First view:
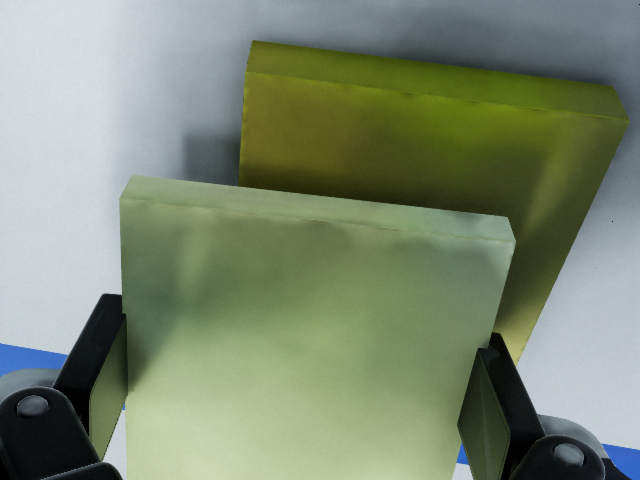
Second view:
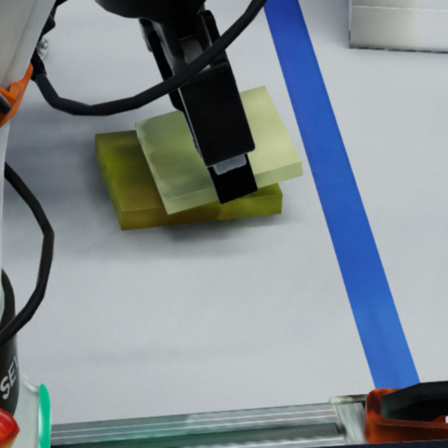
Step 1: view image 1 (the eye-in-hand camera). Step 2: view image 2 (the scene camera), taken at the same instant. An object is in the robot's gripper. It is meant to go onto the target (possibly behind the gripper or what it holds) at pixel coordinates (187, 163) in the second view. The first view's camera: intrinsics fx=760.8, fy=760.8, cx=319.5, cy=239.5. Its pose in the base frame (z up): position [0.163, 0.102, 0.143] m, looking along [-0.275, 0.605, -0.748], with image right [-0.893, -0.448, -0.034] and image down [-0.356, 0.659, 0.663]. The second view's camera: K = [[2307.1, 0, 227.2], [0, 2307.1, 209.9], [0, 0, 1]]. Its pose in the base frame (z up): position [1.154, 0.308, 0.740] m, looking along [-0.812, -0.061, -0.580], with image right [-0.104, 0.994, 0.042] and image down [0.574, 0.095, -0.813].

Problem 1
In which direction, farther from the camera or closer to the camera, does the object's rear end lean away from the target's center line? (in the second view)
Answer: Closer

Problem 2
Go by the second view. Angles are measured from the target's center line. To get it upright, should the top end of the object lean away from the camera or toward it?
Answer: away

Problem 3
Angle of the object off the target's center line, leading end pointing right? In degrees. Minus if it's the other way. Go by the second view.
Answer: 11

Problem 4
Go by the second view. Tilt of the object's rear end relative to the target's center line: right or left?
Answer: Left

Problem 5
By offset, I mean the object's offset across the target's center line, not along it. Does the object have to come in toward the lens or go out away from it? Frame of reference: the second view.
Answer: out

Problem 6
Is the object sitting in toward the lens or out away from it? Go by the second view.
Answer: in

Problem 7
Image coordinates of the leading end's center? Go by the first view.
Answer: (303, 345)

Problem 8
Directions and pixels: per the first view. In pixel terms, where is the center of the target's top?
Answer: (396, 263)

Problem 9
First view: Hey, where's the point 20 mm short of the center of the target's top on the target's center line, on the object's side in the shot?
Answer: (400, 327)

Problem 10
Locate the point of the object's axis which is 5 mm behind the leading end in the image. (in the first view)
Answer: (303, 359)

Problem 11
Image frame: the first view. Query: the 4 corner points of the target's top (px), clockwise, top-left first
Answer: (242, 70), (633, 119), (503, 397), (224, 368)

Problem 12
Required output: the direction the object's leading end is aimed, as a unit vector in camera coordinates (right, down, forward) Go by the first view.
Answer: [0.01, -0.50, 0.87]

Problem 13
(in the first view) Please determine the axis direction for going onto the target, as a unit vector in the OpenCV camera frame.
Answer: [0.03, -0.66, 0.75]

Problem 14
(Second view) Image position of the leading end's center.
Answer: (218, 155)

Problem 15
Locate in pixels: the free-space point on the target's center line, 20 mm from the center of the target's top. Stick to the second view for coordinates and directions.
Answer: (188, 133)

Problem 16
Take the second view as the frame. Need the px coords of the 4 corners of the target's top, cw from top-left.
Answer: (94, 133), (249, 118), (283, 194), (121, 211)

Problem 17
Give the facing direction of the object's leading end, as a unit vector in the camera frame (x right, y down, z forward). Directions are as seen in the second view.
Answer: [0.16, 0.77, 0.62]

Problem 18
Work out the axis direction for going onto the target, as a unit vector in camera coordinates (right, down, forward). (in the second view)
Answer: [-0.04, 0.81, 0.58]

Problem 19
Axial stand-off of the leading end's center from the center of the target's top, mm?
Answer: 17 mm

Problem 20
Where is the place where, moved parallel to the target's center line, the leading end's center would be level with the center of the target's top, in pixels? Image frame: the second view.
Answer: (217, 180)

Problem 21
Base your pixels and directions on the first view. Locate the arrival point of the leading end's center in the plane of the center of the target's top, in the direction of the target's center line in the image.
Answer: (307, 291)

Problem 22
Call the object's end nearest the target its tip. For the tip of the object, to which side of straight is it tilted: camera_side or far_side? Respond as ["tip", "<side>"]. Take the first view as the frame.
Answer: ["tip", "far_side"]
